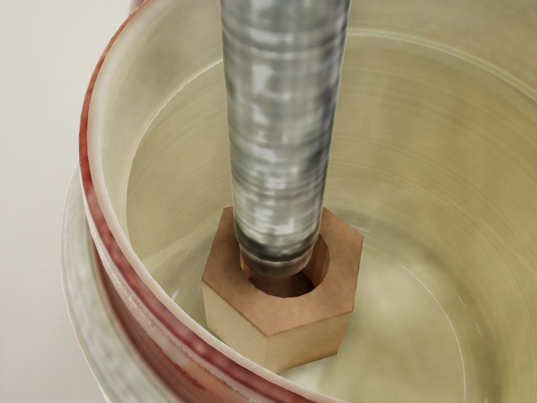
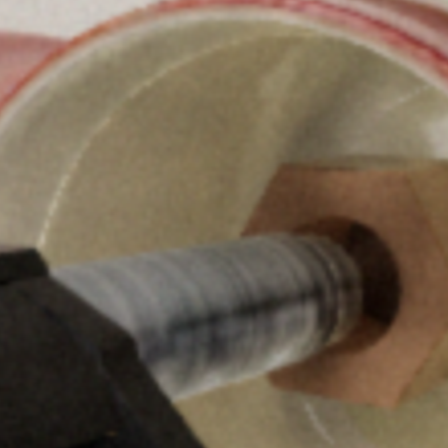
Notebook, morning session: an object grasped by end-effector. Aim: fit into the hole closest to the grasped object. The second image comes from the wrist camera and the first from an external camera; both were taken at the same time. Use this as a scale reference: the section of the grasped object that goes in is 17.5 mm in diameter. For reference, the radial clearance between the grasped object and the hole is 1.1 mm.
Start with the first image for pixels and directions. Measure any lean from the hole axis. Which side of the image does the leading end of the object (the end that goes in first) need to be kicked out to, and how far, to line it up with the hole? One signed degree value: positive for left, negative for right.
2°
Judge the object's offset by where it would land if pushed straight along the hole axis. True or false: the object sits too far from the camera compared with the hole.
True
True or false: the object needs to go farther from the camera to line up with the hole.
False
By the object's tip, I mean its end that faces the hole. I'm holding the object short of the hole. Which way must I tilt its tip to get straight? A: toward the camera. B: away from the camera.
B
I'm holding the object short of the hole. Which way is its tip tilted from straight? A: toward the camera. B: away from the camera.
A
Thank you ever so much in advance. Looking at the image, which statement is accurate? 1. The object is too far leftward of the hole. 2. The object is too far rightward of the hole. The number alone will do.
1
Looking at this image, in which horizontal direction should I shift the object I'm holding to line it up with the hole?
To the right.
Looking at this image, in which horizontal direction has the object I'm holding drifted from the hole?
To the left.
